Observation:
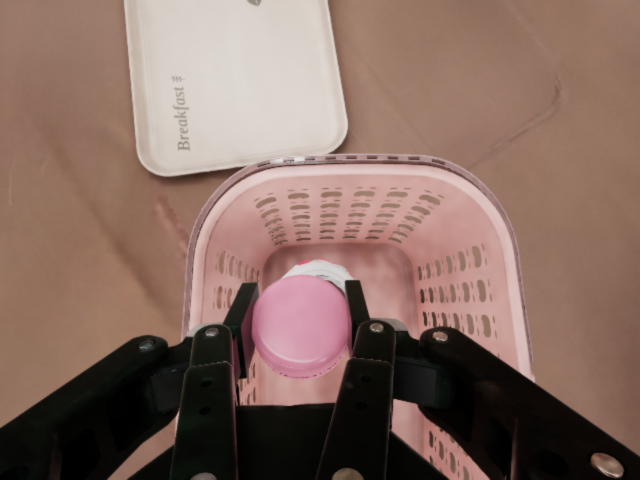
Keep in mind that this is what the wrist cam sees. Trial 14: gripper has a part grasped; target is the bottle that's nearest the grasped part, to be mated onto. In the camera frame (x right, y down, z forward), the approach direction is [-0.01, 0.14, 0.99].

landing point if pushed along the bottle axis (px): (304,327)
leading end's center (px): (302,331)
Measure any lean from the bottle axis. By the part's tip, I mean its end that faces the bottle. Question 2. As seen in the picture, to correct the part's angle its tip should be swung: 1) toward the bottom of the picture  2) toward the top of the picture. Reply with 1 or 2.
2
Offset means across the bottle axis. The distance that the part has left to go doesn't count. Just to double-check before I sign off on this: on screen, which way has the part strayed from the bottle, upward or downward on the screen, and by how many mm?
Downward, 7.7 mm
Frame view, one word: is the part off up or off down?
down
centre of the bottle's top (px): (318,310)
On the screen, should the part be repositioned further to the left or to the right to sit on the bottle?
It should be repositioned further to the right.
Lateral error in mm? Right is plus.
-6.9 mm
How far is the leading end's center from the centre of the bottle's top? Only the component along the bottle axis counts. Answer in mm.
Unclear when looking along the axis: probably 2 to 21 mm. A side view would settle it.
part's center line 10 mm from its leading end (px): (301,323)
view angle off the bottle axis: 3°
